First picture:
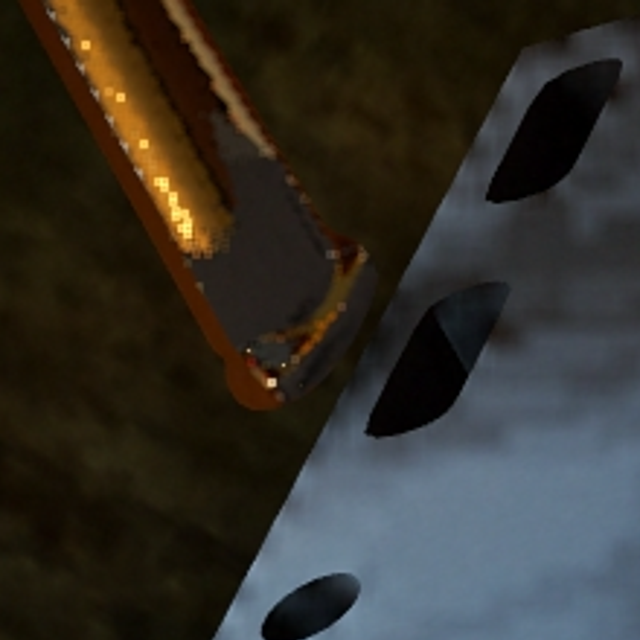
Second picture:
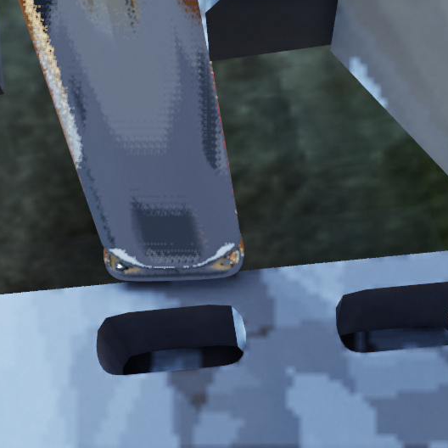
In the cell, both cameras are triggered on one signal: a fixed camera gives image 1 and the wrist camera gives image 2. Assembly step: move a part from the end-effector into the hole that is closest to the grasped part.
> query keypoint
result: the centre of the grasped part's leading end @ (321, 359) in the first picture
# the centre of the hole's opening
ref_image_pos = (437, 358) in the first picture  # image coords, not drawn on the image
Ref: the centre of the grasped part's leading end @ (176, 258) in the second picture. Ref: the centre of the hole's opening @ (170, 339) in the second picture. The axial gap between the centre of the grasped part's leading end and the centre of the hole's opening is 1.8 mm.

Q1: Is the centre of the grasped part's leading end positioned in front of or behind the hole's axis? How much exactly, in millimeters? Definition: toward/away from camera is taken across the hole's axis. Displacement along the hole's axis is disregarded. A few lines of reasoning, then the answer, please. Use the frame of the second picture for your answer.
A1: The second picture: leading end at (176, 258), hole at (170, 339)
The first picture: leading end at (321, 359), hole at (437, 358)
Let g be the gap along the axis, d the offset away from the second picture's camera, and s the offset to the right in the second picture
s ≈ 4.8 mm
In the second picture it looks 10.6 mm out along the axis: 0.23 g + 0.97 d - 0.06 s = 10.6
In the first picture it looks 5.0 mm out along the axis: 0.91 g + 0.13 d + 0.4 s = 5.0
Solving: g = 1.8 mm, d = 10.8 mm
Answer: behind, 10.8 mm
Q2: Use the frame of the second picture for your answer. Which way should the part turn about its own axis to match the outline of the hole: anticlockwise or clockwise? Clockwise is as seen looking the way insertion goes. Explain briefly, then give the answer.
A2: Across its leading end, its midline runs from (116, 260) to (236, 256)
Matched to the hole, that would run from (116, 264) to (236, 252)
So it's rolled about 3° clockwise
Answer: anticlockwise
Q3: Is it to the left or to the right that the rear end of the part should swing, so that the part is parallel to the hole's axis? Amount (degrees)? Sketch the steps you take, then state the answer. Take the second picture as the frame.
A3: Leading end at (176, 258)
50 mm back along its center line: (141, 121)
If it were straight, that would be at (135, 123)
The difference has a component of 6.5 px to the right
At about 9.29 px/mm, that's 6.5 / 9.29 = 0.7 mm
Its rear end leans asin(0.7 / 50) = 1° that way, so its leading end points to the left
Answer: left, 1°
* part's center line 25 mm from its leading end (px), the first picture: (187, 125)
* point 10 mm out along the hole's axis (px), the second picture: (163, 323)
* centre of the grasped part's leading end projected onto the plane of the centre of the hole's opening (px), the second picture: (177, 262)
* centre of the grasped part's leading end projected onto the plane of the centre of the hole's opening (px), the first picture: (331, 375)
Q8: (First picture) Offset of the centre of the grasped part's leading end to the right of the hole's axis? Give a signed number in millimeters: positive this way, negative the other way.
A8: -8.7
